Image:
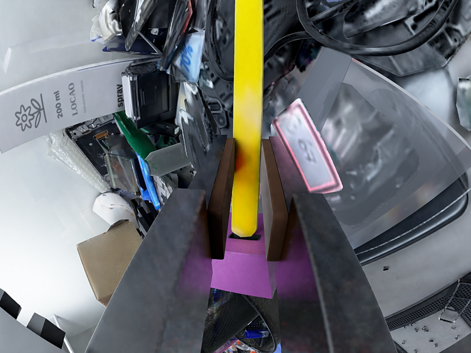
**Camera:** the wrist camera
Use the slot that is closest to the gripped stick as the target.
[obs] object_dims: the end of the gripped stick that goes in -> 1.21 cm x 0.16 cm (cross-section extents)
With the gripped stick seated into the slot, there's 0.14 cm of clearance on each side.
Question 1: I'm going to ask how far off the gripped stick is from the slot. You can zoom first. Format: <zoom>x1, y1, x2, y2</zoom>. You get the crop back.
<zoom>190, 140, 320, 270</zoom>
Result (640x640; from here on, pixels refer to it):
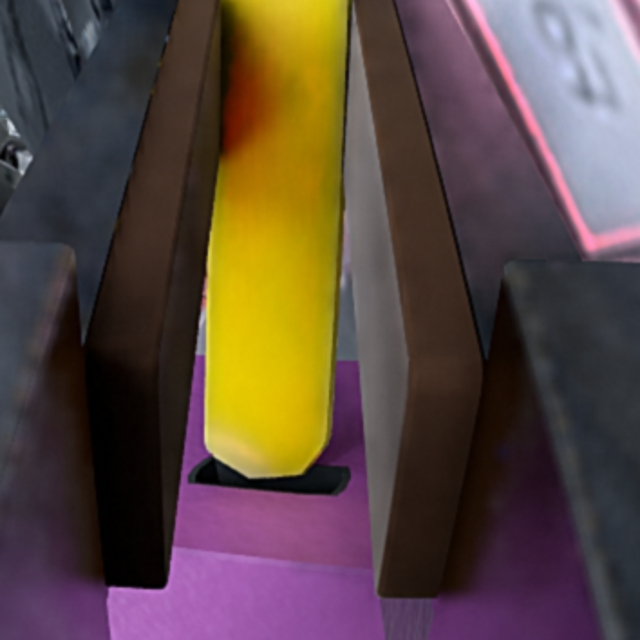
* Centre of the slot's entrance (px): [268, 476]
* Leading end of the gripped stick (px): [262, 478]
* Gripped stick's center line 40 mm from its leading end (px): [273, 81]
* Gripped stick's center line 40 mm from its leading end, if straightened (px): [180, 78]
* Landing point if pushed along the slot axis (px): [262, 477]
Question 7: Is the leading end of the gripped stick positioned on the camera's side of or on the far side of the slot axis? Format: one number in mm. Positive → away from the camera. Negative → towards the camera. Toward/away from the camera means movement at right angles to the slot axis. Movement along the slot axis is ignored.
0
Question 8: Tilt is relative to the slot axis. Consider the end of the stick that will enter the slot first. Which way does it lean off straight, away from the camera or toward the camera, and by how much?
Away from the camera, 5°
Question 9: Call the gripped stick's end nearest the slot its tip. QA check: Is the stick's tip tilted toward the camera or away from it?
The tip is tilted 5° away from the camera.
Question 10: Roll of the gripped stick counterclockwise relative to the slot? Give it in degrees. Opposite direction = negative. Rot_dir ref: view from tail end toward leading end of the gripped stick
+8
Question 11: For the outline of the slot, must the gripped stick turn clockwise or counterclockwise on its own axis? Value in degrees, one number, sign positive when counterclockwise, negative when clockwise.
-8
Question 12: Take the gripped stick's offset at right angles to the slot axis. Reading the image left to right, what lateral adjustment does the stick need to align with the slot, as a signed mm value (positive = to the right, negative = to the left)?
+1 mm
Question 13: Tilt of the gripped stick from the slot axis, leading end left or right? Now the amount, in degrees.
Left, 10°
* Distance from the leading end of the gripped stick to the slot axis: 1 mm
